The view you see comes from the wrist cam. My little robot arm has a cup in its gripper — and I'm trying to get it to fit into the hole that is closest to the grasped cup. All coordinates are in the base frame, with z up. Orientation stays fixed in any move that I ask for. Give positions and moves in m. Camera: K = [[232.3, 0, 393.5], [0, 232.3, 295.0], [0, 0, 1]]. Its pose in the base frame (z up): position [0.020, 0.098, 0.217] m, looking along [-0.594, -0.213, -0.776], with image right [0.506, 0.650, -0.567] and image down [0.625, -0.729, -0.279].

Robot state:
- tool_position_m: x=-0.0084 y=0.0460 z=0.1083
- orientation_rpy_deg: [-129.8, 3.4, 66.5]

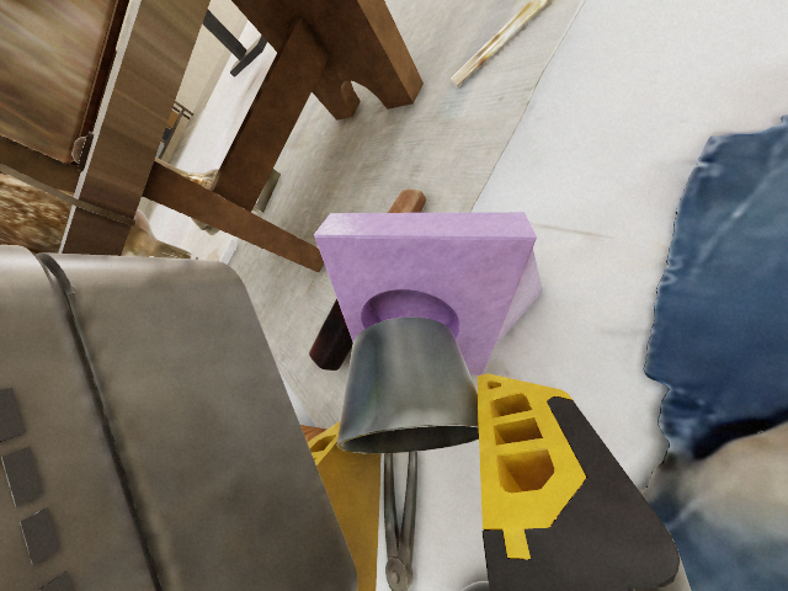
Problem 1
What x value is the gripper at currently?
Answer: -0.0084
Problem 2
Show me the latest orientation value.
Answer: [-129.8, 3.4, 66.5]
